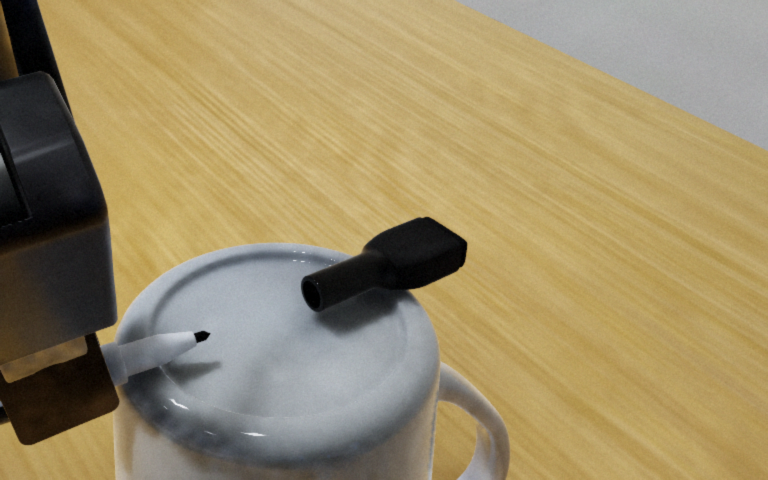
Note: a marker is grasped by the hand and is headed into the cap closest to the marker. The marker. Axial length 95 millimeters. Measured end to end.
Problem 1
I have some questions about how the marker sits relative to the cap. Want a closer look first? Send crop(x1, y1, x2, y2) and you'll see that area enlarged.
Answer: crop(30, 140, 370, 480)
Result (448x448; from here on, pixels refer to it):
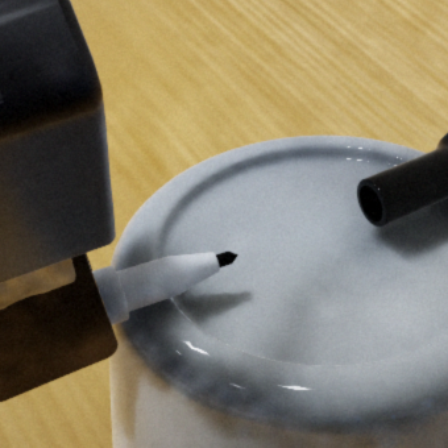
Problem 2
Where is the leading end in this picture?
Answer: (238,254)
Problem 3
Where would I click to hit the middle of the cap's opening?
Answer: (371,203)
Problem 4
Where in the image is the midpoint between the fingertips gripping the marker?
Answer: (46,336)
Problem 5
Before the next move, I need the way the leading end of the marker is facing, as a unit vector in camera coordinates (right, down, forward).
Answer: [0.87, -0.26, 0.41]
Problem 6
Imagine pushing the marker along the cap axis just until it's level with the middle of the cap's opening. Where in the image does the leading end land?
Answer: (364,201)
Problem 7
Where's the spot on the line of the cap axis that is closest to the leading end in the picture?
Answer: (244,257)
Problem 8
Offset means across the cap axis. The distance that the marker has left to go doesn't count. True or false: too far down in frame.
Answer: False
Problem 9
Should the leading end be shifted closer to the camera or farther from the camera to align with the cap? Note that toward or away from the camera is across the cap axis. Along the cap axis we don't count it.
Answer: closer
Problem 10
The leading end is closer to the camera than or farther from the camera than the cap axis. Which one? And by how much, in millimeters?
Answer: 2 mm farther
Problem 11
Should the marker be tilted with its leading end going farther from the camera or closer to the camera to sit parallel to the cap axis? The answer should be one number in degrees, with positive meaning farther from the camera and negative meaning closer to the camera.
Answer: 10
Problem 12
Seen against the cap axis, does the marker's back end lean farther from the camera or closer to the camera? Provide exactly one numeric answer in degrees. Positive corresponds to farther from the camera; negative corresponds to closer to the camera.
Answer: 10
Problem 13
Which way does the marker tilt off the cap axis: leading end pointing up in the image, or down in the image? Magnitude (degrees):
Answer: 5° down
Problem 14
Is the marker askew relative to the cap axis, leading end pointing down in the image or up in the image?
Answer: down
